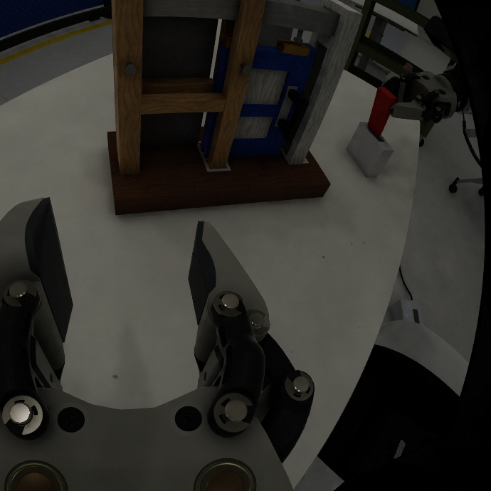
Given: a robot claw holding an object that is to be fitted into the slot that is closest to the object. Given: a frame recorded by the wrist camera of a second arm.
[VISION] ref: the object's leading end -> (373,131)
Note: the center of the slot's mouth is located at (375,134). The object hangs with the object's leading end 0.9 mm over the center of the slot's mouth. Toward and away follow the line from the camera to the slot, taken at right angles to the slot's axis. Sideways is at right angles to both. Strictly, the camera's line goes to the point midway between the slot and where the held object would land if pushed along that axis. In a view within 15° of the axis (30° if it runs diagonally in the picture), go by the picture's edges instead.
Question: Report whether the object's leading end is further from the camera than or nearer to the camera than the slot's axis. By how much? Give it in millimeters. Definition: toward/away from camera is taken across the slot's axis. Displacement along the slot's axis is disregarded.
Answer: Unclear from this view: probably between 10.0 mm nearer and 6.0 mm further. I'd look again from closer, or from another side.
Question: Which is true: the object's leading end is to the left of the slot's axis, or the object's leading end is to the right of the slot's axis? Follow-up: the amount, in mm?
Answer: 5.2 mm left
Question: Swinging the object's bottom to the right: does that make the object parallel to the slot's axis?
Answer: No
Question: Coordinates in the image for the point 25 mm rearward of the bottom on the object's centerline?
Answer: (378,117)
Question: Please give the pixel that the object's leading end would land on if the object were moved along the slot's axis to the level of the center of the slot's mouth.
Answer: (373,131)
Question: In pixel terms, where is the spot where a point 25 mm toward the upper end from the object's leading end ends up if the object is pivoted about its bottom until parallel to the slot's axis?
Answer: (380,118)
